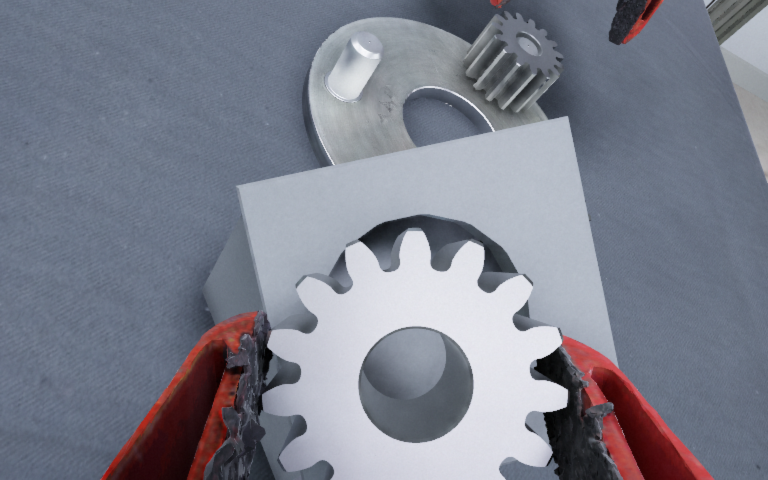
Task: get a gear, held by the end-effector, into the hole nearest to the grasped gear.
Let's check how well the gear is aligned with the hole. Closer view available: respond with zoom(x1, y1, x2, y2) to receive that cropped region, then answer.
zoom(190, 40, 630, 480)
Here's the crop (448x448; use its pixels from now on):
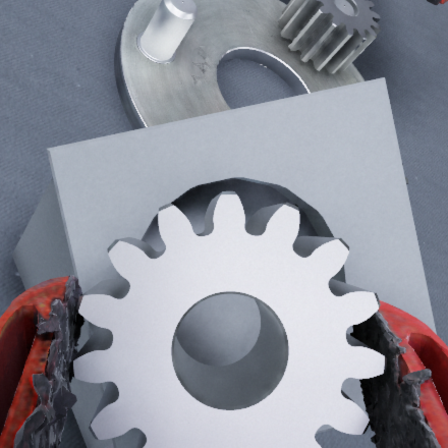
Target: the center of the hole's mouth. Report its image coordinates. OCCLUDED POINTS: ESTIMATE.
(238, 287)
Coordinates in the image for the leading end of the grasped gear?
(217, 321)
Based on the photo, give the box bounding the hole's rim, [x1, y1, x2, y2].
[129, 179, 346, 395]
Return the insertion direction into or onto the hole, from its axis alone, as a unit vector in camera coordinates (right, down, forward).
[-0.06, -0.03, 1.00]
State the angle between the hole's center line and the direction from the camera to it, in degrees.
12°
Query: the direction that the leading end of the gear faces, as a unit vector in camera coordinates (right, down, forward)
[-0.04, 0.04, 1.00]
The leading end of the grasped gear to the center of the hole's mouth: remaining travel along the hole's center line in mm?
Hard to tell when looking along the axis: roughly 14 to 28 mm. A side view would settle it.
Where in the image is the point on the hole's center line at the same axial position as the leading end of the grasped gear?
(252, 305)
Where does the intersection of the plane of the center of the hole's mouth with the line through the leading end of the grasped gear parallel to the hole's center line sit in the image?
(208, 301)
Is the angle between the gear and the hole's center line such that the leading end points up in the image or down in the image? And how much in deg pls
Down, 4°
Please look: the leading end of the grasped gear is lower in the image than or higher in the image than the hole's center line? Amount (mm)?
Lower, 3 mm
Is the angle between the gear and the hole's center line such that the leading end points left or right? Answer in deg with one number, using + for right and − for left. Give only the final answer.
+1
